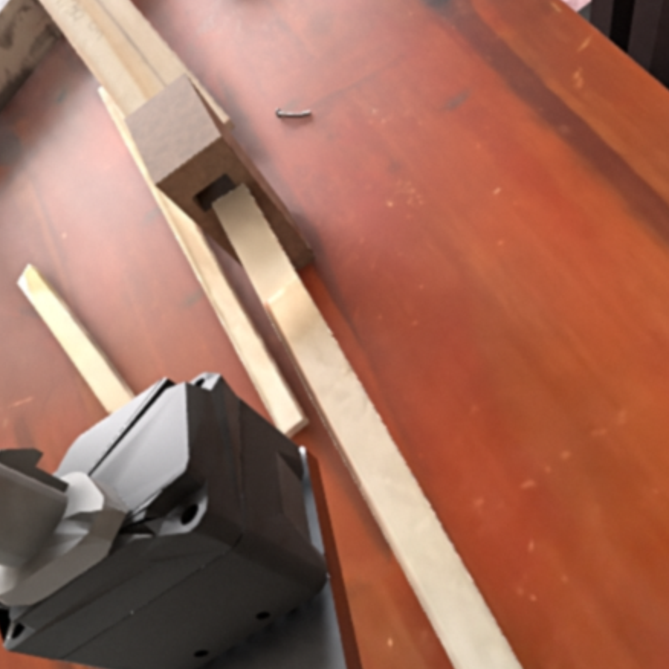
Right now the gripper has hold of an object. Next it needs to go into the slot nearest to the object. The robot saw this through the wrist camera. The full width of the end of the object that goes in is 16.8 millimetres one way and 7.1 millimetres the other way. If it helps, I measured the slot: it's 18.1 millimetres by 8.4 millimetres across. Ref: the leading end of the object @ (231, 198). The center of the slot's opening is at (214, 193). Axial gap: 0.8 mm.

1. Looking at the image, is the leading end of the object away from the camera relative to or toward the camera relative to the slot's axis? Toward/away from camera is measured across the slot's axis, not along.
away
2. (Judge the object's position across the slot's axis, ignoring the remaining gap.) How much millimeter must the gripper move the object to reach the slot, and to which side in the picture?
5 mm to the left
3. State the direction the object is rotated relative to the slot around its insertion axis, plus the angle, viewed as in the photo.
clockwise, 6°
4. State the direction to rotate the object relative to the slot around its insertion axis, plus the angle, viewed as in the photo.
counterclockwise, 6°
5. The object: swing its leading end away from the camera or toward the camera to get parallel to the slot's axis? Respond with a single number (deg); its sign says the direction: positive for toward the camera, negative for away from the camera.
-1
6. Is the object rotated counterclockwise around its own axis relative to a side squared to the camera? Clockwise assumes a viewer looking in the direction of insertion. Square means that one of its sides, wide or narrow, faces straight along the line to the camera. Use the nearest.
yes
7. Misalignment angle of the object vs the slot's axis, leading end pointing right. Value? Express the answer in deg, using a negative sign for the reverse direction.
0
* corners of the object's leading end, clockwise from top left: (209, 201), (243, 182), (251, 194), (218, 213)
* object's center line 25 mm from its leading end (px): (253, 238)
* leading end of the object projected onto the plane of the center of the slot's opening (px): (230, 196)
